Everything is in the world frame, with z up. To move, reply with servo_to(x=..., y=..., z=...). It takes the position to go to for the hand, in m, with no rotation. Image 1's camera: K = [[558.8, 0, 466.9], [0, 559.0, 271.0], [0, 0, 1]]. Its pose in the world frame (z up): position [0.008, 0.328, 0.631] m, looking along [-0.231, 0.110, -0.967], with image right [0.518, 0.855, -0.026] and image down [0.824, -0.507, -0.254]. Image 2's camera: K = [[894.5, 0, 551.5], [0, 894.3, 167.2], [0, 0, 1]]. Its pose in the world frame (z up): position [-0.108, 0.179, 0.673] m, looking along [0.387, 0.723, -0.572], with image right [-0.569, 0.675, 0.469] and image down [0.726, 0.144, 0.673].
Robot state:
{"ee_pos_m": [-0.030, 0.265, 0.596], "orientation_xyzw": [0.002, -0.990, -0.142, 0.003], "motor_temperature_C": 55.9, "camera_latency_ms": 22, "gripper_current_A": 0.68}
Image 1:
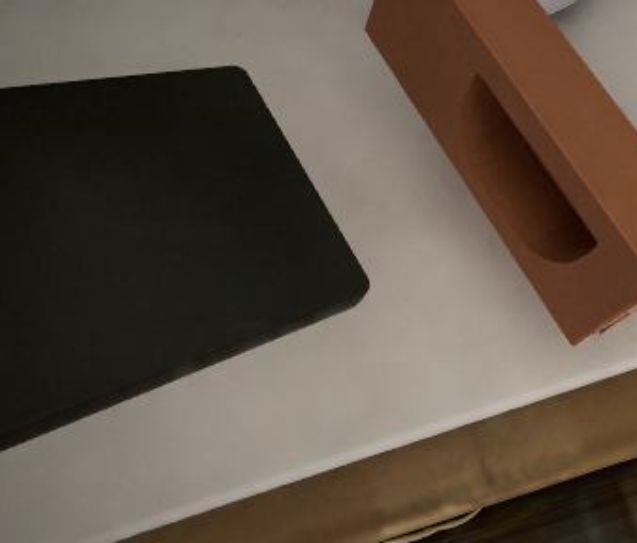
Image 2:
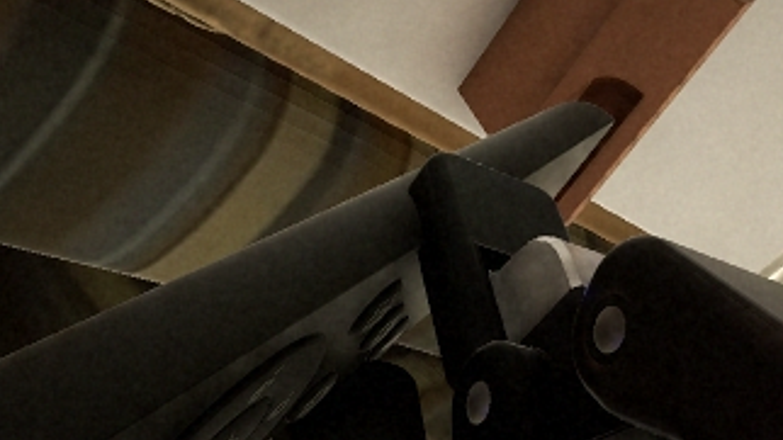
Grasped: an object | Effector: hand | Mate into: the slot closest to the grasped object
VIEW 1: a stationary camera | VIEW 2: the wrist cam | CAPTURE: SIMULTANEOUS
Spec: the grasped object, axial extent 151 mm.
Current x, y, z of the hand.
[-0.030, 0.265, 0.596]

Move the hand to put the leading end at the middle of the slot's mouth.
servo_to(x=-0.025, y=0.300, z=0.571)

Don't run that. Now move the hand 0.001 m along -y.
servo_to(x=-0.030, y=0.264, z=0.596)
